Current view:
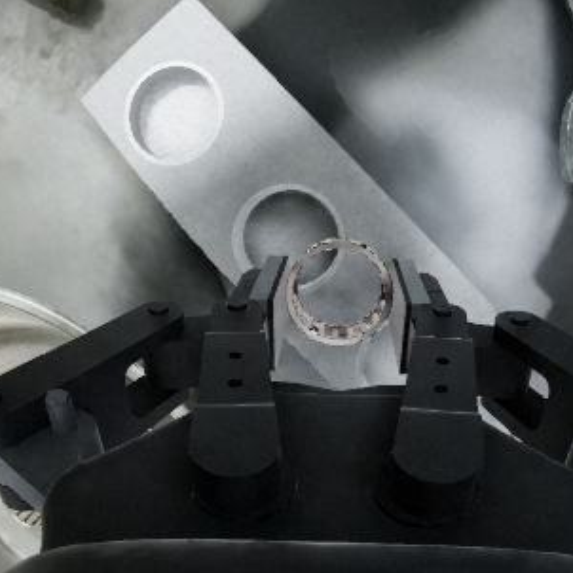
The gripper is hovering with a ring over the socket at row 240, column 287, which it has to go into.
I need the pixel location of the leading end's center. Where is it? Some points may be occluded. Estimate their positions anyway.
(339, 285)
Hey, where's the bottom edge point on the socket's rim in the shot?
(287, 290)
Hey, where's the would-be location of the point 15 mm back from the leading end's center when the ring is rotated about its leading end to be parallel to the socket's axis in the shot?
(339, 293)
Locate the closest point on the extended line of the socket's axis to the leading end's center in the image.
(284, 242)
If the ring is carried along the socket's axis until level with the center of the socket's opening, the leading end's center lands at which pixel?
(339, 279)
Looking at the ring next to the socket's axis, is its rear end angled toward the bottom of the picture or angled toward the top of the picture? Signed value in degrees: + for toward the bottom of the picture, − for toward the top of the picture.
-0.2
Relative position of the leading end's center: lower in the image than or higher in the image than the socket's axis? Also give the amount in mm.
lower, 14.7 mm
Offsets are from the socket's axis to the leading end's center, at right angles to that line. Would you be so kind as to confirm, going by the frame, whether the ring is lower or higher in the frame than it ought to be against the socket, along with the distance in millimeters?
Lower, 14.7 mm
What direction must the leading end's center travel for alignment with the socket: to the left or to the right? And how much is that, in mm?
left, 19.0 mm
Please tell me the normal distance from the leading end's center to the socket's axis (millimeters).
24.0 mm
